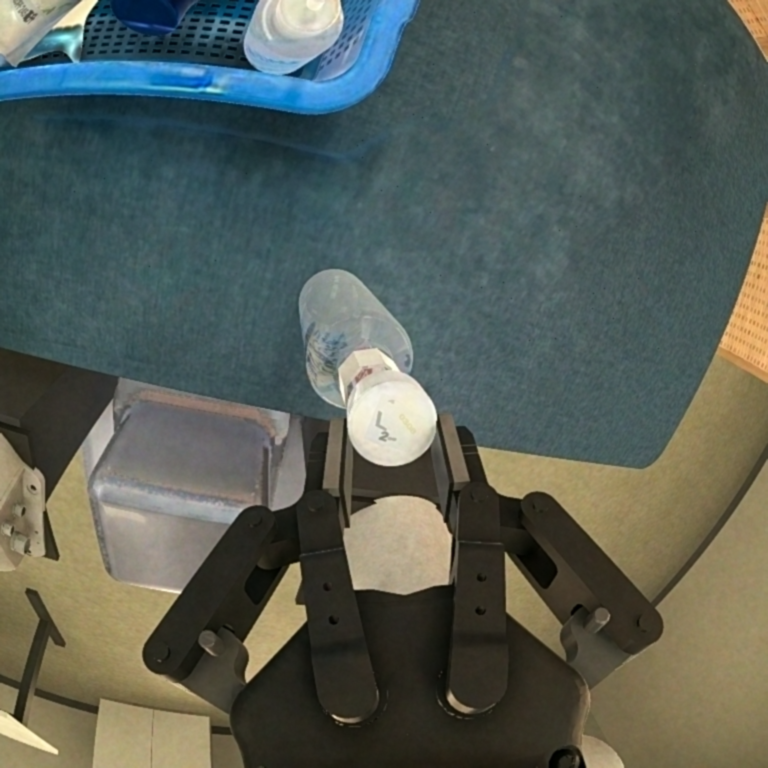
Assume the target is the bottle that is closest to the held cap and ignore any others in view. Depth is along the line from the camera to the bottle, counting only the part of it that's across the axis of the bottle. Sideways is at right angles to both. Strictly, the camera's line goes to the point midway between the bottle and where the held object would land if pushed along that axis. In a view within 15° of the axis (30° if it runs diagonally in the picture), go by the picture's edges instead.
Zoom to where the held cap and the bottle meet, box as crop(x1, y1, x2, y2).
crop(320, 340, 440, 460)
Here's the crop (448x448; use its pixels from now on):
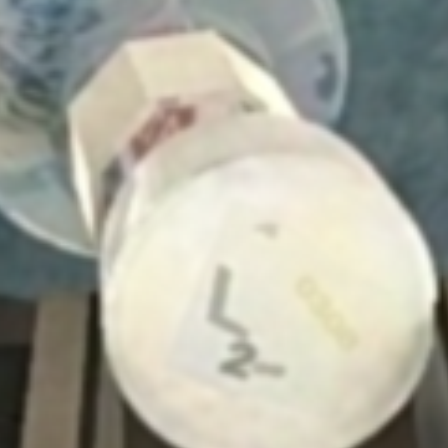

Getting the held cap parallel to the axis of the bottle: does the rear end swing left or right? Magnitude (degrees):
2 degrees right

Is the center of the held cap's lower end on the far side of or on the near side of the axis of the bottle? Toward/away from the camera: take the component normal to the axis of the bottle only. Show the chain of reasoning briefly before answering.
Leading end at (250, 256), bottle at (205, 196)
Gap along the axis ≈ 8.2 mm
Pushed straight on, it lands at (233, 221)
Its miss has a component of 33.9 px to the far side
Scale that way ≈ 7.53 px/mm
Offset = 33.9 / 7.53 = 4.5 mm
So: far side

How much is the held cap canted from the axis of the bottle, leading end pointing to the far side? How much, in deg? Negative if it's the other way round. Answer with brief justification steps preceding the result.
If it were straight, the held cap would be seen about 33° from end-on
It's seen about 18° from end-on
Its rear end leans 33 - 18 = 15° to the near side, so its leading end points to the far side
So: 15

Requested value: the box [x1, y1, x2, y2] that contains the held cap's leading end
[101, 110, 395, 393]

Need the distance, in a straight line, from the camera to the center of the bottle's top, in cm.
16.8 cm

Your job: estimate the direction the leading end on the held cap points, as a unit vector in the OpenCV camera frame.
[-0.10, -0.24, 0.97]
